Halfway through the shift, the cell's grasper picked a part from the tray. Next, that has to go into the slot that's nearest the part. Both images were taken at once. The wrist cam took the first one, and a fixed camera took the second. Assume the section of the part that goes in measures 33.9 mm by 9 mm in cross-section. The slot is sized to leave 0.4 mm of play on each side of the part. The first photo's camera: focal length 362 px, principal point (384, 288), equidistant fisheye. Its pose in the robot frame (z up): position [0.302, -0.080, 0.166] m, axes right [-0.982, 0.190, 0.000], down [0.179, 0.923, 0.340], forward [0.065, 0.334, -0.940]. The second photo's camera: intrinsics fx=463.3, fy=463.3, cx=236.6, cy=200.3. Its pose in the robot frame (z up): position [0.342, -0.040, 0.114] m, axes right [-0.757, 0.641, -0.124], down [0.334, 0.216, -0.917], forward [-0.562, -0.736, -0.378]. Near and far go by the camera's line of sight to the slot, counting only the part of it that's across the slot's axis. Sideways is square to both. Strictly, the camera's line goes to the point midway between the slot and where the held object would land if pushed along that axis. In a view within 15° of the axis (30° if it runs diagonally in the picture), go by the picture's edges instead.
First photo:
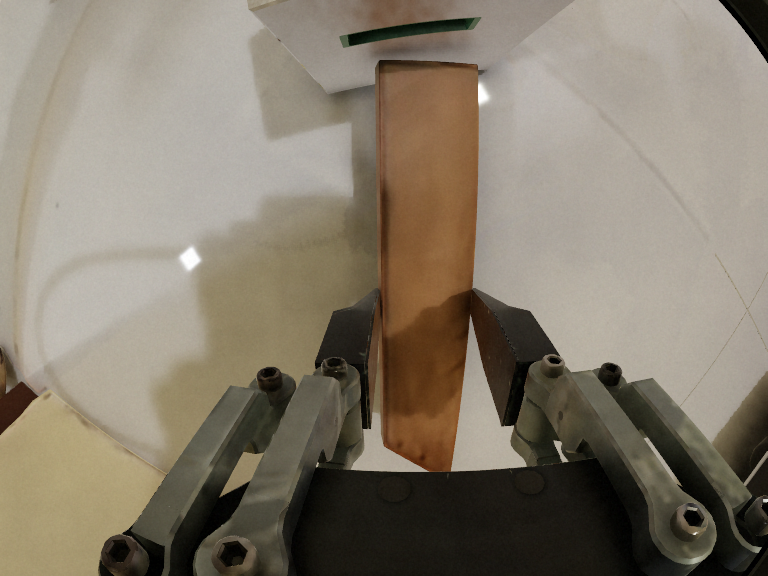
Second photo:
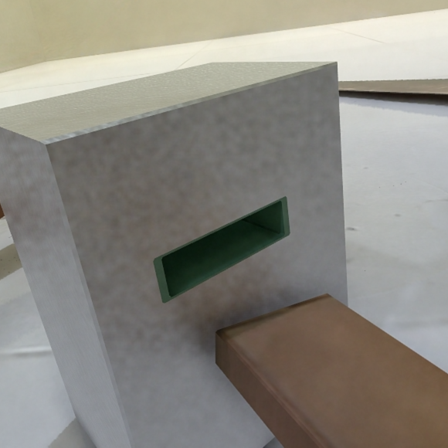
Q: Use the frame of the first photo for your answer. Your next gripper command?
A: Tilt the part's rear end 10.0 degrees right, pivoting on its leading end. Roll it 9.5 degrees counterclockwise, as seen from its rear end. Shift the part 2.7 mm left and 24.3 mm toward the camera. Then guide it straight in.
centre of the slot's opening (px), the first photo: (410, 30)
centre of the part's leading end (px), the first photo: (426, 62)
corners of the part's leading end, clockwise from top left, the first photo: (379, 56), (478, 64), (468, 69), (375, 63)
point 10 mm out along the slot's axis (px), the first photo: (417, 62)
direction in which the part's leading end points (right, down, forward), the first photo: [-0.01, -0.94, -0.34]
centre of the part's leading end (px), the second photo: (273, 324)
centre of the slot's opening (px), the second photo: (229, 245)
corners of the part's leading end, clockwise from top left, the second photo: (212, 326), (327, 292), (324, 322), (212, 360)
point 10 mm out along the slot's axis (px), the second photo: (259, 259)
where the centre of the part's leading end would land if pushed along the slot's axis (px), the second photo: (261, 317)
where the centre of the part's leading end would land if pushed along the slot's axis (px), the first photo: (424, 50)
